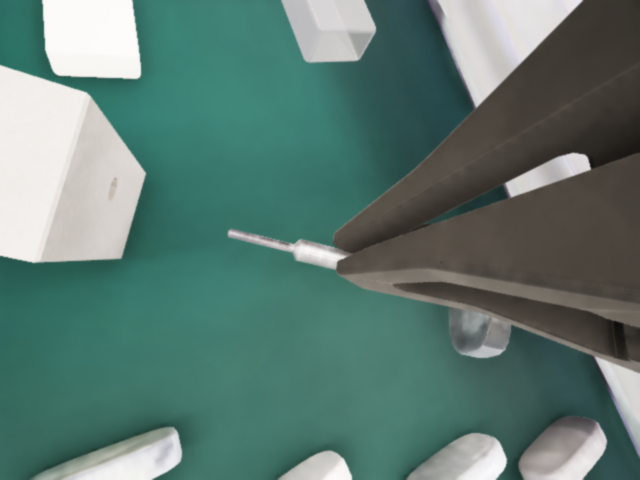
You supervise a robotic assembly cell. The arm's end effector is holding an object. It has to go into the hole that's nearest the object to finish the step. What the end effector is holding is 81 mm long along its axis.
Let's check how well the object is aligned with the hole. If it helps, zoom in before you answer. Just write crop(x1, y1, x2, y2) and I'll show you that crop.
crop(20, 40, 360, 380)
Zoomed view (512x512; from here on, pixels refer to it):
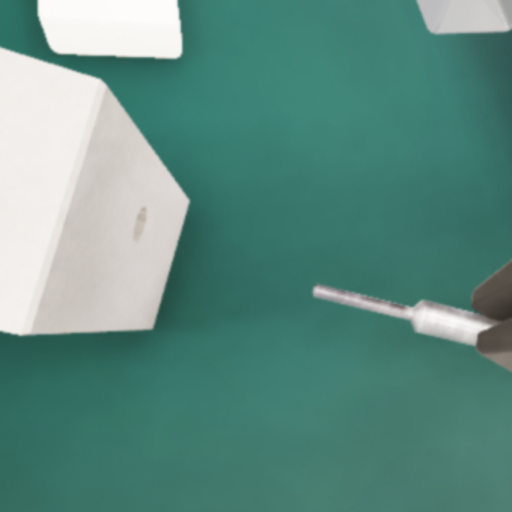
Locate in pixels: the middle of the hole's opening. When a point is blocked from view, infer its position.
[140, 224]
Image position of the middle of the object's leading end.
[313, 289]
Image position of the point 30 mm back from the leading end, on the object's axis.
[474, 329]
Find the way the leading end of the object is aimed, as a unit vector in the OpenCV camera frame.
[-0.94, -0.24, -0.24]
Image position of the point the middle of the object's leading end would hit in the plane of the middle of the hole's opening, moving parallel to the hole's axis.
[129, 242]
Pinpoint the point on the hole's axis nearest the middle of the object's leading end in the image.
[317, 271]
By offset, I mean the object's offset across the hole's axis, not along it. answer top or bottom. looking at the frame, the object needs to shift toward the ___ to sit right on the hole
top
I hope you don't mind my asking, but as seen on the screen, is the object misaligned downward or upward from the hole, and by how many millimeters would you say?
Downward, 3.3 mm
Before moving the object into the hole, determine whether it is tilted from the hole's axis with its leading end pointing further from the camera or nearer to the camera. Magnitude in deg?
further, 1.1°
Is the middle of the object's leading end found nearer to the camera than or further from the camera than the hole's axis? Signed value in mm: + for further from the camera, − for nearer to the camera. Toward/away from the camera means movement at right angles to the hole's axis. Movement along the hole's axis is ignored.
-3.7
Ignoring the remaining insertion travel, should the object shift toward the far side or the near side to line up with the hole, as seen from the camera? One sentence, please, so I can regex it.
It should shift toward the far side.
